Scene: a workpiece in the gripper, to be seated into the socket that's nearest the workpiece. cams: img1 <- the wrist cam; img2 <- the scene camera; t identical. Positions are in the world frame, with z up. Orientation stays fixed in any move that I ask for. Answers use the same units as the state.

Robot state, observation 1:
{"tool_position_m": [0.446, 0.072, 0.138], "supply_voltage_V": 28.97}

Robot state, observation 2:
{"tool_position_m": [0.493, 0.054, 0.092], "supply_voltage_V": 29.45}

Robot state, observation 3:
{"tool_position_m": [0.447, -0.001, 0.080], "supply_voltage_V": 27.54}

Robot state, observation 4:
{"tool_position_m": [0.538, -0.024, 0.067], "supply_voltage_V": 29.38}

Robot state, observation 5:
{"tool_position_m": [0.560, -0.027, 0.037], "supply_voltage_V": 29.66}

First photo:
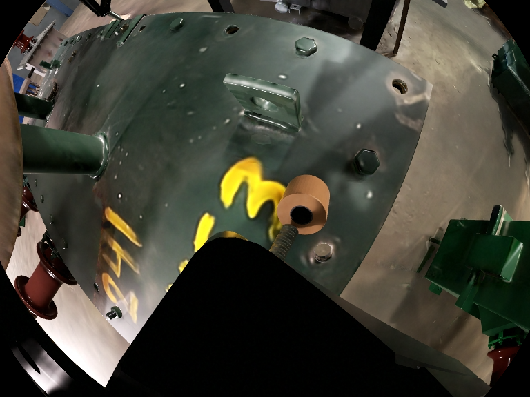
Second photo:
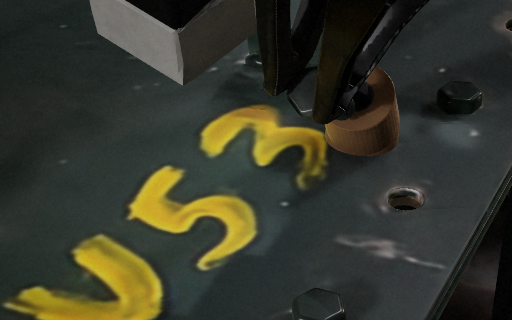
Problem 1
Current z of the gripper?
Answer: 0.037
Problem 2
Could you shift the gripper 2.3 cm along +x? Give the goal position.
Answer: [0.583, -0.027, 0.037]
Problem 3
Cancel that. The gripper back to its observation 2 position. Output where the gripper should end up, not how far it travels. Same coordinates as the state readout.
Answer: [0.493, 0.054, 0.092]
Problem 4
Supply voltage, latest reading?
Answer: 29.66 V
